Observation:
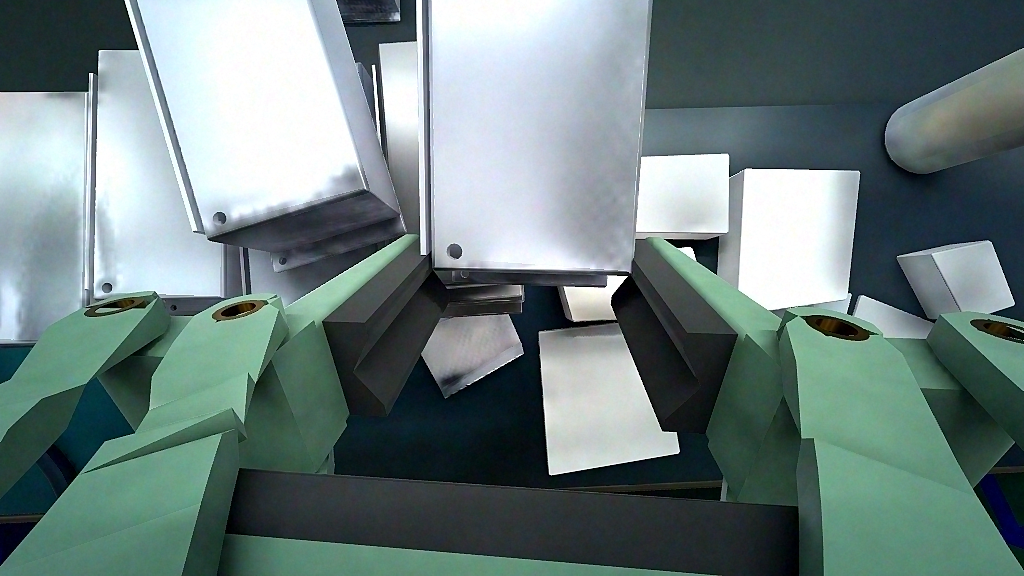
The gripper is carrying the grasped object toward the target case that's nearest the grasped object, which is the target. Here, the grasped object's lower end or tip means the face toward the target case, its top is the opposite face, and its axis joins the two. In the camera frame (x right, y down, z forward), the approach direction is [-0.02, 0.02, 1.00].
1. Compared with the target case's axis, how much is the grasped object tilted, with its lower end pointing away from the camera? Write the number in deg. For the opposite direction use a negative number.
8
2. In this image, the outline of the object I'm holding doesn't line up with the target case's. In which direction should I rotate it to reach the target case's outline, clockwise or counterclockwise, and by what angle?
Counterclockwise, 6°.
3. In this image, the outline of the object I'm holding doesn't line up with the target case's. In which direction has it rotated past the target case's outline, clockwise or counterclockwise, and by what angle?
Clockwise, 6°.
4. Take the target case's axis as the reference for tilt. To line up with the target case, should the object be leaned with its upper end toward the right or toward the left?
Its upper end should be leaned toward the right.
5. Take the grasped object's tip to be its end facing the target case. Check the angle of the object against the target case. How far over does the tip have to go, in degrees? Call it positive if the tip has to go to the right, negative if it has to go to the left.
-7°
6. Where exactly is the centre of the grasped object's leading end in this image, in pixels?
[532, 116]
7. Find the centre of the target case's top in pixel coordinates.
[449, 160]
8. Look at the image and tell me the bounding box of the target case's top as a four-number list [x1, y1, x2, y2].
[375, 32, 524, 291]
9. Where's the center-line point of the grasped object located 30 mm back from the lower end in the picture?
[530, 68]
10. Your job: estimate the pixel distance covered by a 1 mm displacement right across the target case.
2.5
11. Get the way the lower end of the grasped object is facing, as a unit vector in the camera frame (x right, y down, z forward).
[0.08, -0.14, 0.99]
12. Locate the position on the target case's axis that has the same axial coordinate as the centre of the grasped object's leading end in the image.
[436, 128]
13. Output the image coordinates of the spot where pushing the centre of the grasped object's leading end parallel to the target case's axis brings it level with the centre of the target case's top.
[527, 150]
